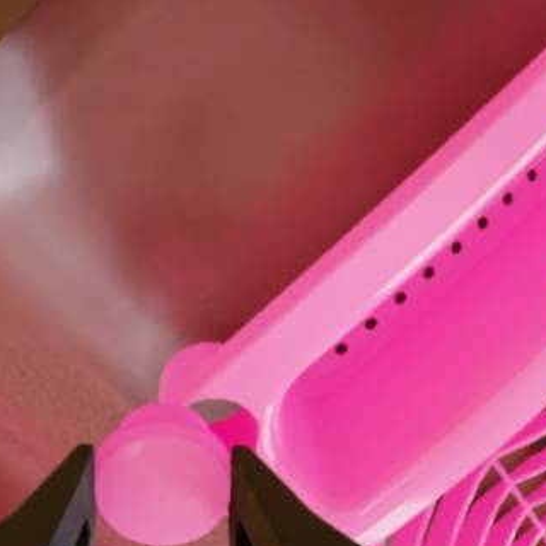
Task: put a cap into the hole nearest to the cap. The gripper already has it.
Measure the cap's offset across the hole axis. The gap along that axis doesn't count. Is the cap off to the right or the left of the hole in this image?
The left
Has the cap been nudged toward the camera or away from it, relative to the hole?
Toward it
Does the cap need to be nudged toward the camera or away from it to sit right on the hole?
Away from it
